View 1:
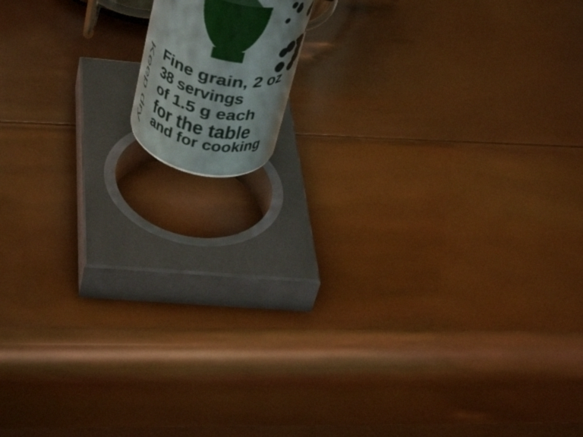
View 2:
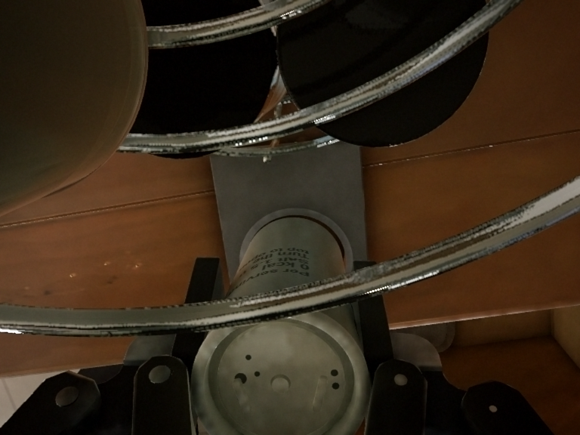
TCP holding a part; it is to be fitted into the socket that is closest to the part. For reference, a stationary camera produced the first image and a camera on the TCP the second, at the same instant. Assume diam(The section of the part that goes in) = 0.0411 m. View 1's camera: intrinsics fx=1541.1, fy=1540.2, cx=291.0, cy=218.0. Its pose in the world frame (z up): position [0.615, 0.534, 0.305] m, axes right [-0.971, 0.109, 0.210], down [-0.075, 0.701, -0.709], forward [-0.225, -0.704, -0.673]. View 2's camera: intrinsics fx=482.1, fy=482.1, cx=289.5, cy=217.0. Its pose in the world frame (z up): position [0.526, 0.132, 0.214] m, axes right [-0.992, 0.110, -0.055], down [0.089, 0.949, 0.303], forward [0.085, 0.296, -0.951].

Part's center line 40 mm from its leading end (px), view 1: (231, 13)
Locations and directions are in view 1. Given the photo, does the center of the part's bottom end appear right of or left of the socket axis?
Left
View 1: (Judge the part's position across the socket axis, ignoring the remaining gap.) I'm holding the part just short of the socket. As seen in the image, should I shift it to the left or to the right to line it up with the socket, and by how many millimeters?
To the right, 0.9 mm
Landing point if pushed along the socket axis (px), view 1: (194, 169)
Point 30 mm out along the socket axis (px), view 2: (292, 292)
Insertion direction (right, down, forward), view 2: [0.05, -0.30, 0.95]
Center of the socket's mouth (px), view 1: (194, 181)
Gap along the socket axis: 13.5 mm
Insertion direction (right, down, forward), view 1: [-0.21, 0.71, 0.67]
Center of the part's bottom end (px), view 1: (202, 134)
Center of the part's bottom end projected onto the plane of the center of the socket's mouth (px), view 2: (295, 251)
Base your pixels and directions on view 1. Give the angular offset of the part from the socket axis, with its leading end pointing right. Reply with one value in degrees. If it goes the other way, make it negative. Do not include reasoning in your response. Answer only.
0
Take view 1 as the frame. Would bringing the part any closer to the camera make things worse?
No
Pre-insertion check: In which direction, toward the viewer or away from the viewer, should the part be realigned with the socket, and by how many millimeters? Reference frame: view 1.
Toward the viewer, 5.0 mm
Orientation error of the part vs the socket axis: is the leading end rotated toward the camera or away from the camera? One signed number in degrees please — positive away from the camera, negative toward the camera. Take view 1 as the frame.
-6
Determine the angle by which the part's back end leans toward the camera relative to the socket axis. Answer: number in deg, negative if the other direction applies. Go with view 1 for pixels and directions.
-6
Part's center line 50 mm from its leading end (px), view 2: (289, 311)
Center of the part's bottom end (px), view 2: (293, 263)
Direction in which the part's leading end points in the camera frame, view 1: [-0.23, 0.77, 0.60]
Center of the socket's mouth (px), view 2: (295, 262)
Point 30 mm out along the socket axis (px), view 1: (213, 101)
